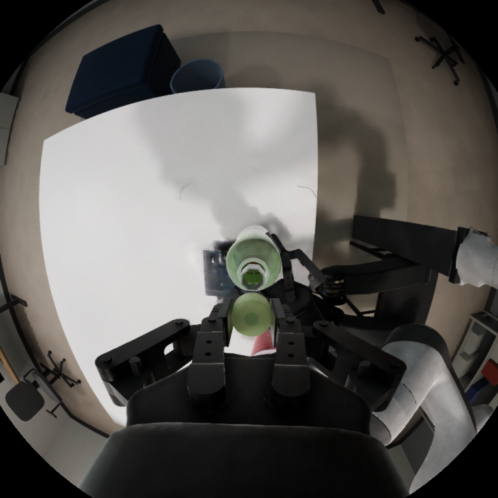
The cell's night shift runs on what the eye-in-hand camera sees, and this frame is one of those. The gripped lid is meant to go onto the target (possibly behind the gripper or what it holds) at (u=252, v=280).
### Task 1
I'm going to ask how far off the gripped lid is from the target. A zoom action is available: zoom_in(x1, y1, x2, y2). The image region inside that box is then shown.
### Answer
zoom_in(200, 240, 310, 350)
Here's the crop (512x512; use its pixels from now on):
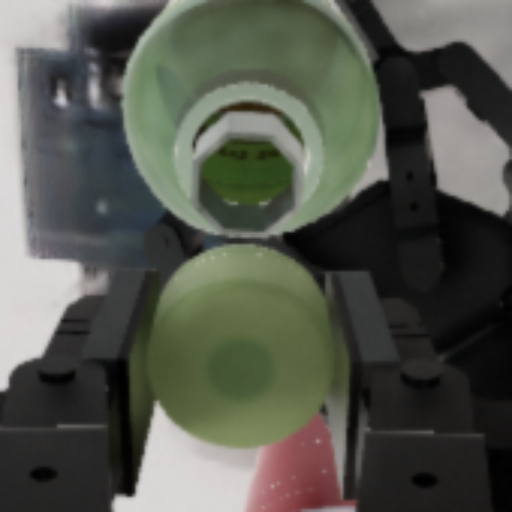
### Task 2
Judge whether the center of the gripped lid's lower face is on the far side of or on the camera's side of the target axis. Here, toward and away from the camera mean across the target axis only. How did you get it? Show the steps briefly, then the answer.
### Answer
Leading end at [242, 326], target at [247, 186]
Gap along the axis ≈ 36.8 mm
Pushed straight on, it lands at [246, 239]
Its miss has a component of 52.5 px away from the camera
Scale that way ≈ 4.58 px/mm
Offset = 52.5 / 4.58 = 11.5 mm
So: far side
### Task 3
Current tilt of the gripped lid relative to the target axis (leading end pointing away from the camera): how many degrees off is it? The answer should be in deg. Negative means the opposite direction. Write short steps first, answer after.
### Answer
Leading end at [242, 326]
10 mm back along its center line: [241, 349]
If it were straight, that would be at [240, 357]
The difference has a component of 7.2 px towards the camera
At about 5.37 px/mm, that's 7.2 / 5.37 = 1.3 mm
Its rear end leans asin(1.3 / 10) = 7° that way, so its leading end points away from the camera
So: 7
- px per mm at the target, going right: 5.0
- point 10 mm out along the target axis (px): [246, 205]
